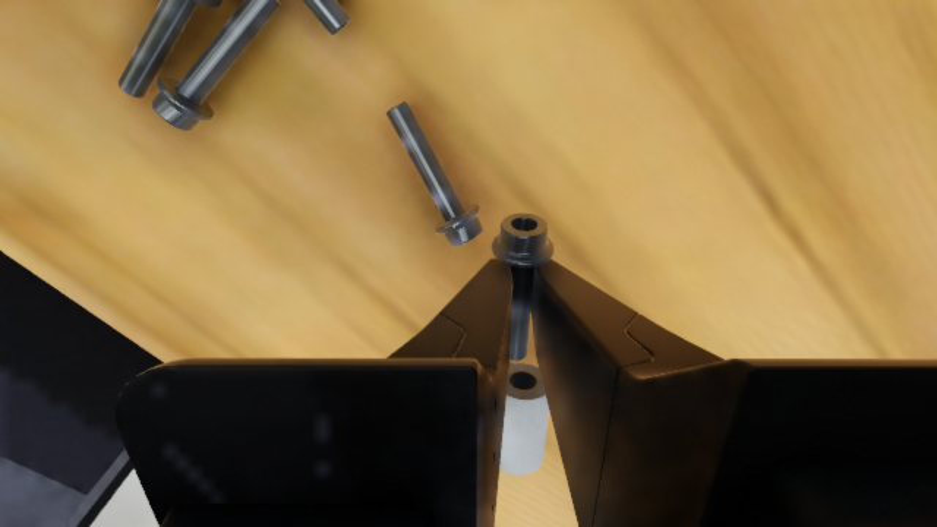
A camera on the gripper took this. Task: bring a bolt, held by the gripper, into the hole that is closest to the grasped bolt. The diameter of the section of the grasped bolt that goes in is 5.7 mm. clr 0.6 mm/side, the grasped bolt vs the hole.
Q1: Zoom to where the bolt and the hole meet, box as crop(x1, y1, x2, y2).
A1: crop(430, 230, 610, 410)
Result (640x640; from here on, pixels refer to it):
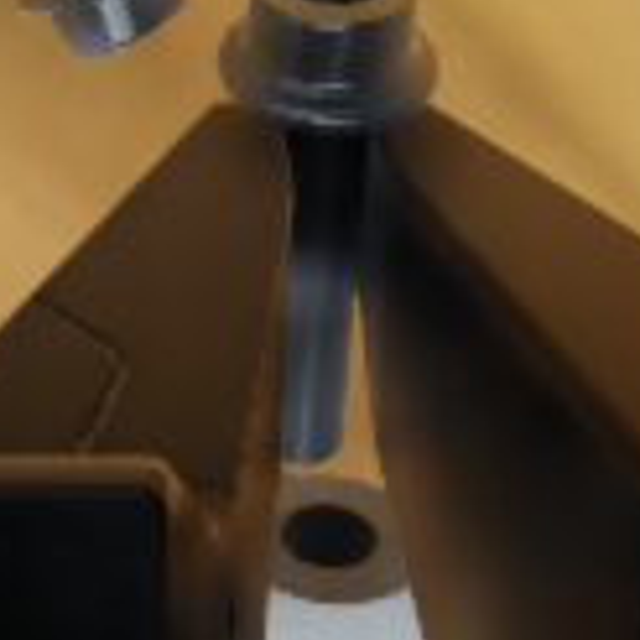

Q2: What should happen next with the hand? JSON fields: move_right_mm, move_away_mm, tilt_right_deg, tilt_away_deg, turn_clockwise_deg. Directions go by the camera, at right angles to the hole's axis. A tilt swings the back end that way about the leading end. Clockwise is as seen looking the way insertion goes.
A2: {"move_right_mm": 2.4, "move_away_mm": -0.1, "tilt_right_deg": 0, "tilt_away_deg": 10, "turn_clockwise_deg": 0}
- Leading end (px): (301, 437)
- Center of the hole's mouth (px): (329, 536)
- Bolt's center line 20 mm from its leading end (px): (317, 207)
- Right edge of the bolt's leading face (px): (344, 442)
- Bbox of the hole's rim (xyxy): [279, 505, 378, 569]
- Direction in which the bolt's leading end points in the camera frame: [0.00, 0.82, 0.58]
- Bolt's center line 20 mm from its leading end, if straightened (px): (321, 178)
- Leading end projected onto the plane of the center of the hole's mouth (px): (294, 531)
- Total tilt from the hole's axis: 9.7°
